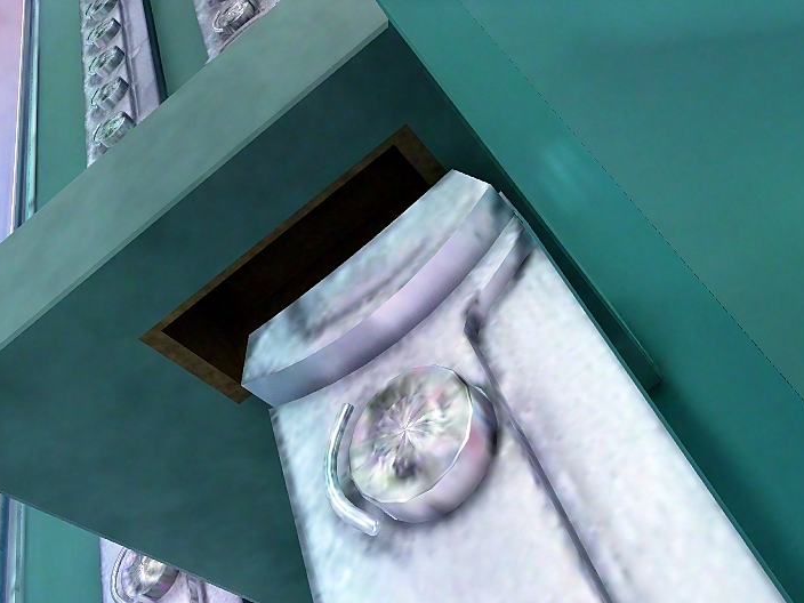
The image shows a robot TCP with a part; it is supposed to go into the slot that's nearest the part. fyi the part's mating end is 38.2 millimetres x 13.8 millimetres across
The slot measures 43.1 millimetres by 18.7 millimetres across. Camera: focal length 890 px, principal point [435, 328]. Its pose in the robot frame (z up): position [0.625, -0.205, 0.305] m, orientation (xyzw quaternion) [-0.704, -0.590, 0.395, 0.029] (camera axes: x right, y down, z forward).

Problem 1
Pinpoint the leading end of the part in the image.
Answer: [381, 284]

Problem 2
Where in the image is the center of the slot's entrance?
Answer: [315, 276]

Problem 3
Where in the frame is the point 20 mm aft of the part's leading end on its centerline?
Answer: [427, 389]

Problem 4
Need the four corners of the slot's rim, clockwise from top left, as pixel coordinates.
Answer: [160, 331], [393, 144], [464, 224], [248, 389]

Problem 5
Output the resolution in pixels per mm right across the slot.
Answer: 6.8

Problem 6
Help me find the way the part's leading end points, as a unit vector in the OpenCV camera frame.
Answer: [-0.30, -0.62, 0.73]

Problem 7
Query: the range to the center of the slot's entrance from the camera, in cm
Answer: 13.2 cm

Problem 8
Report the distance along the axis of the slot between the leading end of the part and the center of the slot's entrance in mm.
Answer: 17 mm

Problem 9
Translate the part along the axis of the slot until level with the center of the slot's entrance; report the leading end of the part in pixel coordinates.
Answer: [348, 210]

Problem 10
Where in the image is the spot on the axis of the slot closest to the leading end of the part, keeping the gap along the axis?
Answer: [342, 353]

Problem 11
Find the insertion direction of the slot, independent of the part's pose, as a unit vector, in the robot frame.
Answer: [-0.93, -0.37, 0.00]

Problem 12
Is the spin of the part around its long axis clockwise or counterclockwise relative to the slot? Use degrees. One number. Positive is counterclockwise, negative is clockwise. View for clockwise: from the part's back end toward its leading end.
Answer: 1

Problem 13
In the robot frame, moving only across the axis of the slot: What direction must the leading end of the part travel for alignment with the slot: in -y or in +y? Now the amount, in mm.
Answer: 10 mm -y

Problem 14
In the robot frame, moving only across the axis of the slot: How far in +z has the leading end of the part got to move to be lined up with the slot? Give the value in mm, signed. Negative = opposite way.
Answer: -6

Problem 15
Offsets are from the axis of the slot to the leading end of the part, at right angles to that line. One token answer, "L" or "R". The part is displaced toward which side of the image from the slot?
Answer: R

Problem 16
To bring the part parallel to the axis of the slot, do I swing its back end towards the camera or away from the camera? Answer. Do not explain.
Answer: Away

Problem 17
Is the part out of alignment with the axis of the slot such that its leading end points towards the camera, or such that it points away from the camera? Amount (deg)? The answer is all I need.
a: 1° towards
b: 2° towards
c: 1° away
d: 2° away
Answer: d

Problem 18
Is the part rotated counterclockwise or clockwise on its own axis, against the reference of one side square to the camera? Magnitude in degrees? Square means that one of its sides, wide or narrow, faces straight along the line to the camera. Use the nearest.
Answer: 19° counterclockwise

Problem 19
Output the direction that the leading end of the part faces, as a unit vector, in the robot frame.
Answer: [-0.93, -0.38, -0.03]

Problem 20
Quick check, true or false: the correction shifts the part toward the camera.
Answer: False
